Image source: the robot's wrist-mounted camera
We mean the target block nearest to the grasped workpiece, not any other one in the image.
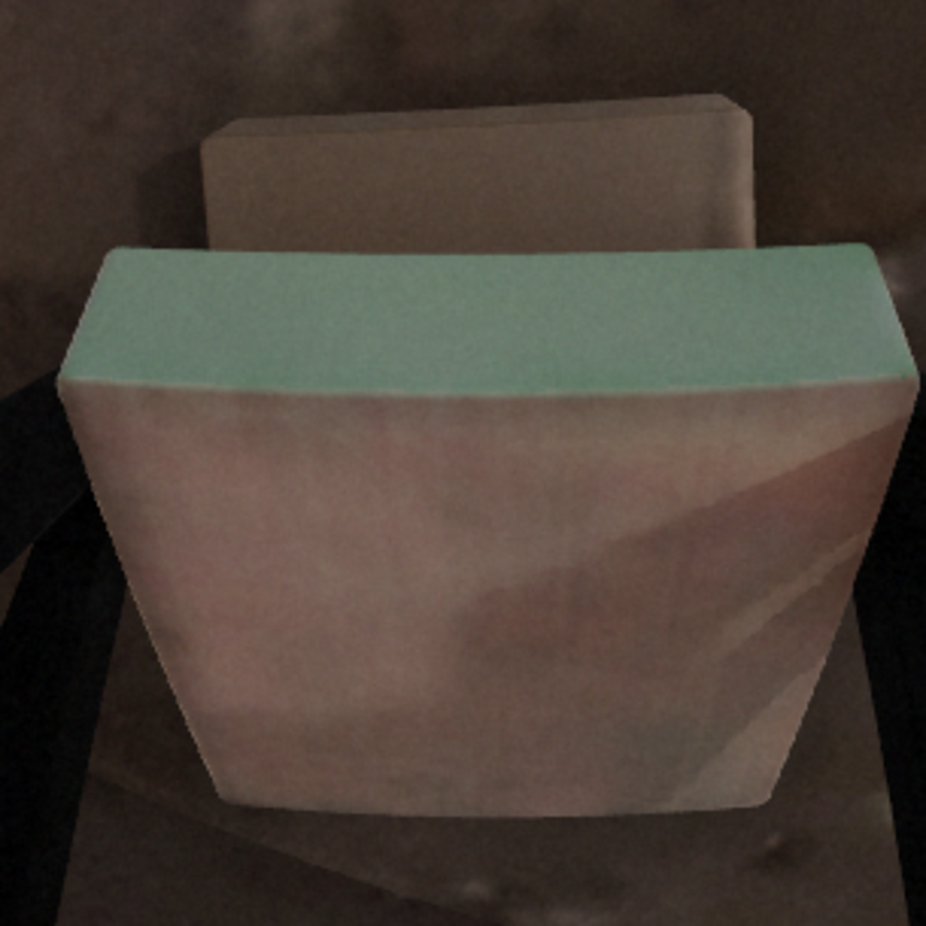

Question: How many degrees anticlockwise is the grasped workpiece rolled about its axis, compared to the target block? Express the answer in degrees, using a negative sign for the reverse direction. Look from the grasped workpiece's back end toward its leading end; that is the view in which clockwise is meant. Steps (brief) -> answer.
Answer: Across its leading end, its midline runs from [181, 522] to [806, 522]
Matched to the target block, that would run from [184, 530] to [808, 514]
So it's rolled about 2° clockwise
Final answer: -2
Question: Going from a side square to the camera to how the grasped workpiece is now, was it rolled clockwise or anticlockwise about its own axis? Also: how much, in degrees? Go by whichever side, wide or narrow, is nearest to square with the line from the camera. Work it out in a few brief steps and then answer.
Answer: Across its leading end, its midline runs from [181, 522] to [806, 522]
Square to the camera, that would run from [180, 519] to [805, 525]
So it's rolled about 1° anticlockwise
Final answer: anticlockwise, 1°
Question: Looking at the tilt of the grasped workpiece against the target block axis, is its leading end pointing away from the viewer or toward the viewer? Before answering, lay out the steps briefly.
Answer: If it were straight, the grasped workpiece would be seen about 28° from end-on
It's seen about 54° from end-on
Its back end leans 54 - 28 = 26° away from the viewer, so its leading end points toward the viewer
Final answer: toward
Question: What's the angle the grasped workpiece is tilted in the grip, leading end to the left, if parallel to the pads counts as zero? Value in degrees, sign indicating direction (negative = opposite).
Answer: 0
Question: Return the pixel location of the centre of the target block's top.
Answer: [491, 439]
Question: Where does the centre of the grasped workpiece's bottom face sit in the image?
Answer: [492, 534]
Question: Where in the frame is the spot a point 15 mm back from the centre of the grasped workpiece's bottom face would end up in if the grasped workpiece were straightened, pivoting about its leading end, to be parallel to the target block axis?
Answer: [491, 602]
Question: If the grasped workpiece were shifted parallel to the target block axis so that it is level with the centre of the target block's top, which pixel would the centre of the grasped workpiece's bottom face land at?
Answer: [494, 444]
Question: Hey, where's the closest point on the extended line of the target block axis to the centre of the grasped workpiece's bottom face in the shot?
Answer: [489, 529]
